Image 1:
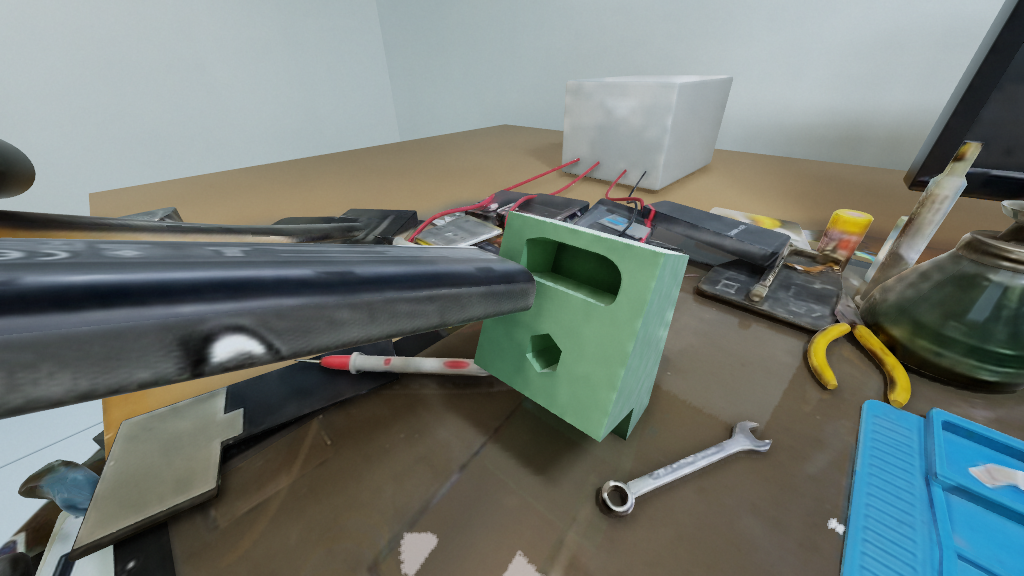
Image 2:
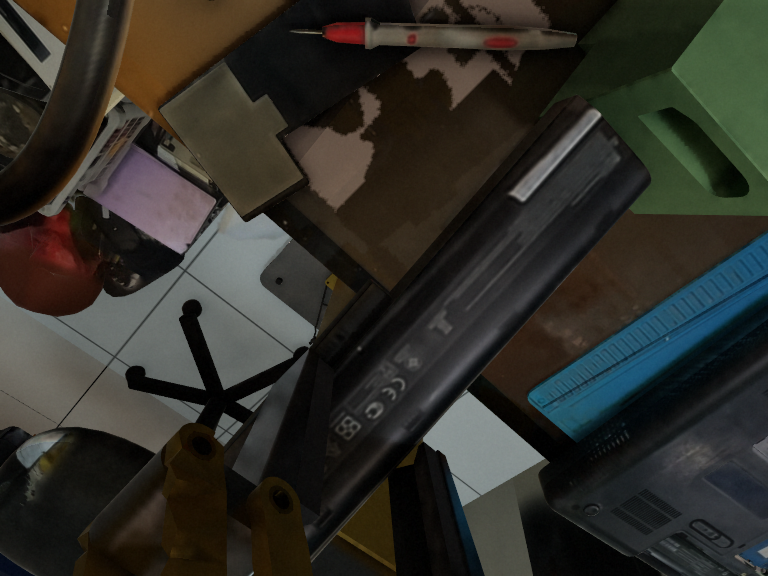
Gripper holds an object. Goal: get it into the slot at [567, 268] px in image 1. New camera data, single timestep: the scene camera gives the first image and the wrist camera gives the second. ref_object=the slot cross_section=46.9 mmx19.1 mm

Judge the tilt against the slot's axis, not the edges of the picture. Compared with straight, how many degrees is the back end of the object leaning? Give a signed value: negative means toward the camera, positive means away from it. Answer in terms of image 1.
+4°
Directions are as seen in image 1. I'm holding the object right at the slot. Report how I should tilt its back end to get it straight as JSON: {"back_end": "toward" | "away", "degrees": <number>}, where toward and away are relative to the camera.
{"back_end": "toward", "degrees": 4}
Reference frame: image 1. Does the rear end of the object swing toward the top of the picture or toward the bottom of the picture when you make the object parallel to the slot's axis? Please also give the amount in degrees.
1° up
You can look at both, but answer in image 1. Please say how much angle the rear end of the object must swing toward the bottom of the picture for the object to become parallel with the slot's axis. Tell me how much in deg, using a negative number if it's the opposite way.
-1
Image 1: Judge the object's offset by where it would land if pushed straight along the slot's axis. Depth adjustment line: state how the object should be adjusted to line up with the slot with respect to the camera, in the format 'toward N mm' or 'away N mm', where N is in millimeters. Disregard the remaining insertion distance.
toward 28 mm
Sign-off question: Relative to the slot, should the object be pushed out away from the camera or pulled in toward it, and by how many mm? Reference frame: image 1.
In toward the camera, 28 mm
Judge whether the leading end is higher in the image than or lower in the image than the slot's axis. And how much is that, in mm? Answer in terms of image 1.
2 mm lower
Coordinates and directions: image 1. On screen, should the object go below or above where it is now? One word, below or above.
above
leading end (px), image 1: (495, 275)
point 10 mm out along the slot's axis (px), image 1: (555, 268)
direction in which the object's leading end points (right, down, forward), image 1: [0.64, -0.08, 0.76]
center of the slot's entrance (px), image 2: (698, 155)
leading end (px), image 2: (608, 142)
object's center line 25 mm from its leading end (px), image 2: (562, 194)
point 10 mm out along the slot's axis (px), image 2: (680, 178)
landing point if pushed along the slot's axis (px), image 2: (630, 113)
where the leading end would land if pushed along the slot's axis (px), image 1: (513, 274)
